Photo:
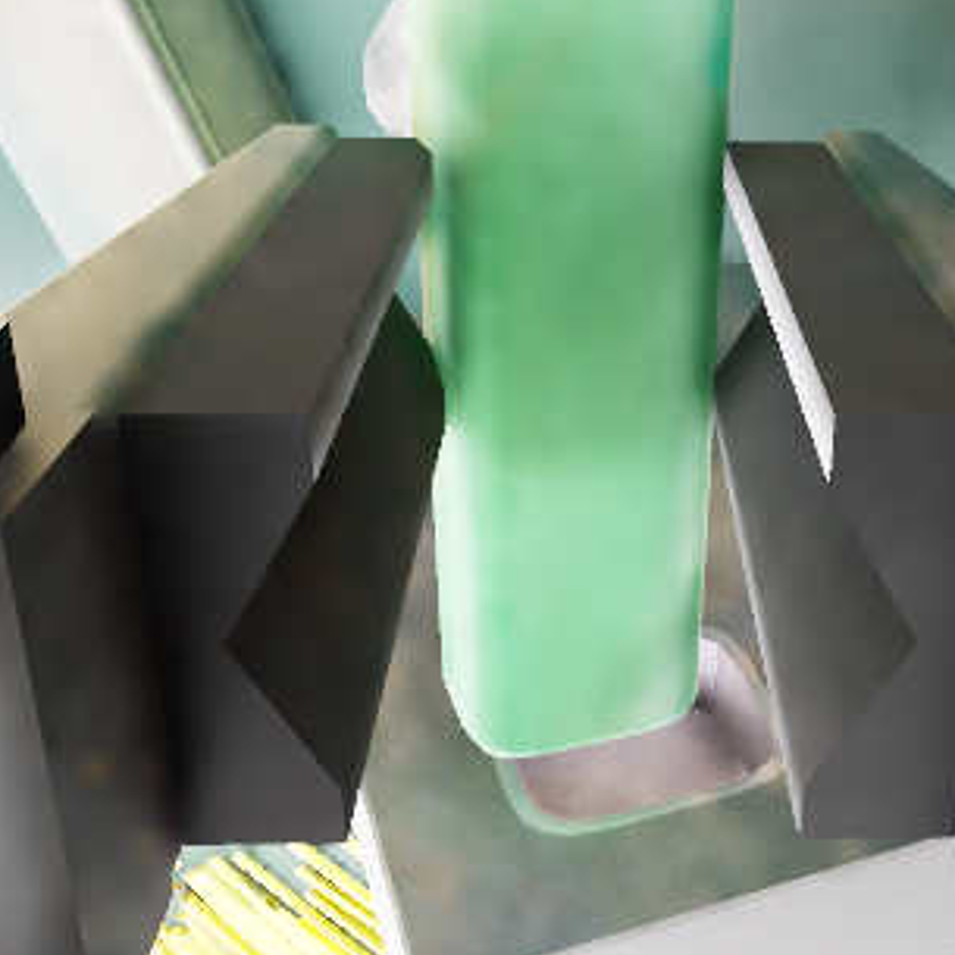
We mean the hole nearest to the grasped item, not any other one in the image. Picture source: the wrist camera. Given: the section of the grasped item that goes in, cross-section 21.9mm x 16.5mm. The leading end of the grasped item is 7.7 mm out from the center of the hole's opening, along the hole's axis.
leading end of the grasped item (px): (569, 698)
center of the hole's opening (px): (633, 722)
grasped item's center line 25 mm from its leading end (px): (568, 461)
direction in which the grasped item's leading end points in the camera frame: [-0.02, 0.88, 0.48]

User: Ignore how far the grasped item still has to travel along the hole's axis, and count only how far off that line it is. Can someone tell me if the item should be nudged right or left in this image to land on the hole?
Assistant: It should be nudged right.

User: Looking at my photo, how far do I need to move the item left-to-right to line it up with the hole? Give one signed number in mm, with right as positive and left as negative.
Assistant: +6.2 mm

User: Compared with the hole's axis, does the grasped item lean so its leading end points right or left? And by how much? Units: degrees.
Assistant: right, 0.4°

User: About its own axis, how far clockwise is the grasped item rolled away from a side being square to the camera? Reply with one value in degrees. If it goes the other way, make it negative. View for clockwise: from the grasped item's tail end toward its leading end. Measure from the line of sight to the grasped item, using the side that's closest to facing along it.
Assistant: -18.0

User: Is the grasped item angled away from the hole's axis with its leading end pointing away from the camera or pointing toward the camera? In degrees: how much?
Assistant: toward, 10.1°

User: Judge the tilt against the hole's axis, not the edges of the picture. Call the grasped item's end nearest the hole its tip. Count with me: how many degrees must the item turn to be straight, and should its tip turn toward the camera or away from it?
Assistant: 10.1 degrees, away from the camera.

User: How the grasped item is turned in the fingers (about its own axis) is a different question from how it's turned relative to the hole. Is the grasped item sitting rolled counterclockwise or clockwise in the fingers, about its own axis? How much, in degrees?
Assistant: counterclockwise, 18.9°

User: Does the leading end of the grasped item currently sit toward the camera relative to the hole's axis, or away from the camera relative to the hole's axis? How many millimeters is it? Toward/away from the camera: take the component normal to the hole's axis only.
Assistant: toward, 4.0 mm

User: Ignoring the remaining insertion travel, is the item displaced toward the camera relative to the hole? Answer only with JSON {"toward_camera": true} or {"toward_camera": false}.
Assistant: {"toward_camera": true}
